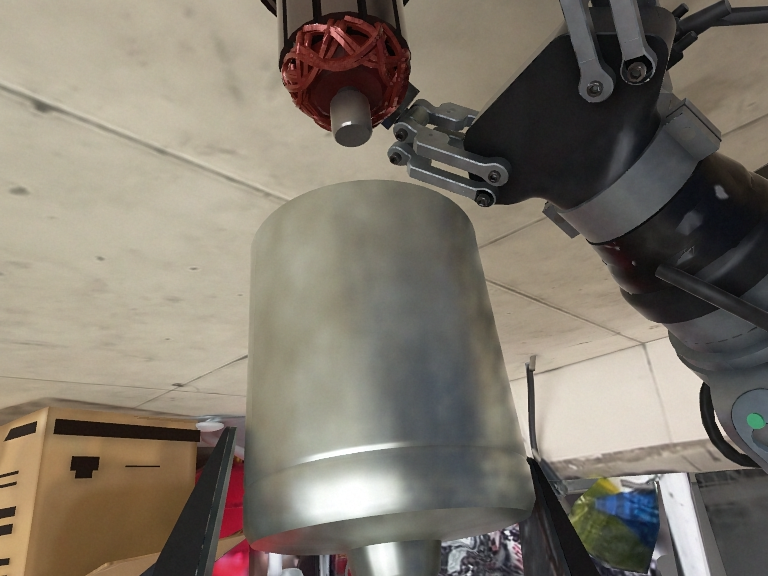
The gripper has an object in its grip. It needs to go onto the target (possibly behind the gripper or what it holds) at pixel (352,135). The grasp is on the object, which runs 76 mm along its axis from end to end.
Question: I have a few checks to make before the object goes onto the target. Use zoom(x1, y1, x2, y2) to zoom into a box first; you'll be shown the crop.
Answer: zoom(230, 70, 590, 430)
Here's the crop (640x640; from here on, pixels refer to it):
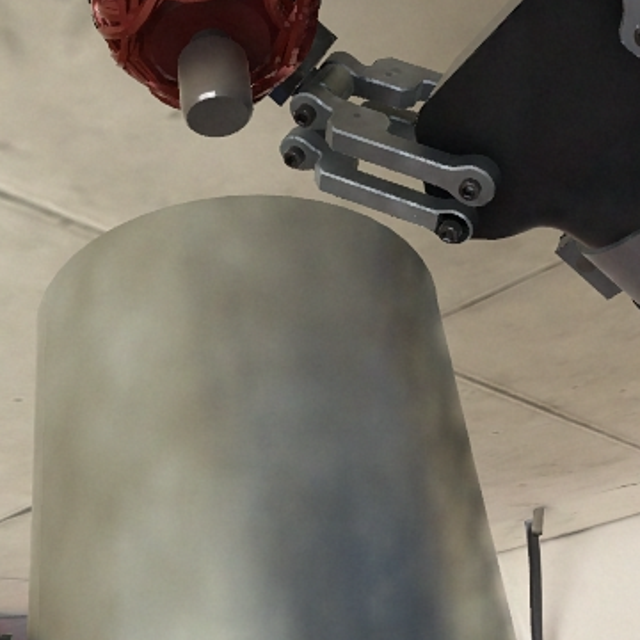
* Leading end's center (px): (239,331)
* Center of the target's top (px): (218,117)
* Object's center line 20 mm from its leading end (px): (251,449)
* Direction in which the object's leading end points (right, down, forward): [-0.10, -0.85, 0.52]
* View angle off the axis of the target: 51°
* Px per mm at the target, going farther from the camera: 4.1
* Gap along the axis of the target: 35.7 mm
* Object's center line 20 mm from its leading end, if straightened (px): (251,457)
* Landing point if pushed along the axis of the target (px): (220,137)

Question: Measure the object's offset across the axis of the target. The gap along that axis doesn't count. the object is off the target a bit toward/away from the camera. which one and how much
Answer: away, 5.1 mm

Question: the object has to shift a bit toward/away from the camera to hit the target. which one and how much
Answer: toward, 5.1 mm

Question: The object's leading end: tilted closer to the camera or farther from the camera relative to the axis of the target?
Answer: Farther

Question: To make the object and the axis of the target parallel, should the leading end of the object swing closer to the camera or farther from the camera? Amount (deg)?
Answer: 8° closer
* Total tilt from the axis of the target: 8°
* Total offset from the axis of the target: 5.1 mm
